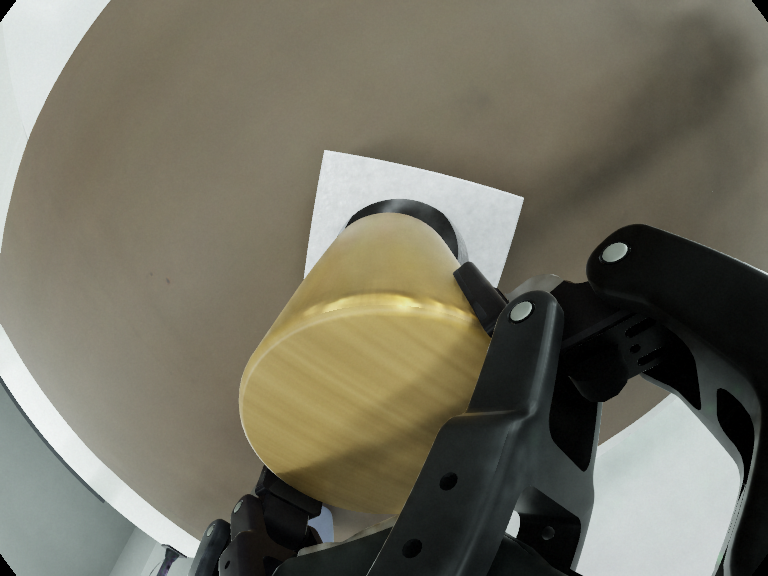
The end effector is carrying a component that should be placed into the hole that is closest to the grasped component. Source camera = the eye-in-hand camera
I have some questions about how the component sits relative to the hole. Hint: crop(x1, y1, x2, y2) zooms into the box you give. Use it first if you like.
crop(170, 70, 600, 500)
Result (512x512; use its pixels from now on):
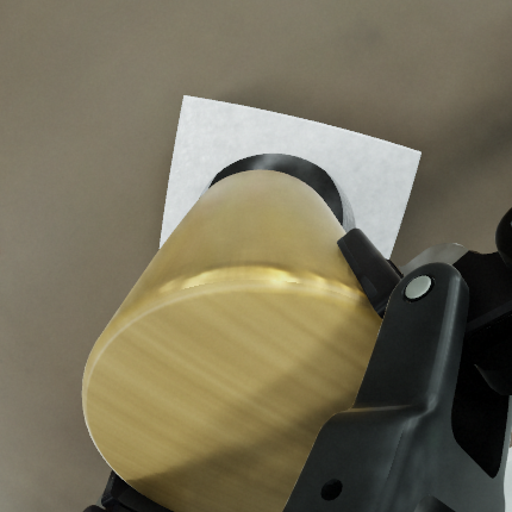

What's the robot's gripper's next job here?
Shift the component 6.5 mm to the right and 5.0 mm nearer to the camera. Then push it straight in.

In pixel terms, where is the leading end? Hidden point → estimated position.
(261, 245)

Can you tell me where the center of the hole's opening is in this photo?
(273, 235)

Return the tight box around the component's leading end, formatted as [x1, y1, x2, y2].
[185, 169, 337, 312]

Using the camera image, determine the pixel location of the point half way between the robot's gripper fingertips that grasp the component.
(255, 338)

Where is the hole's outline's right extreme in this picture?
(355, 237)

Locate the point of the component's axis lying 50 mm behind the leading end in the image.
(260, 286)

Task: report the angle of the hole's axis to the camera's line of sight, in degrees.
17°

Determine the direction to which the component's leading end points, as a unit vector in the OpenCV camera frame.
[0.02, -0.36, 0.93]

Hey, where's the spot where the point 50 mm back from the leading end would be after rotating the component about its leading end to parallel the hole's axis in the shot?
(258, 285)

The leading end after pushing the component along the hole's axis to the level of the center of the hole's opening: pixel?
(261, 244)
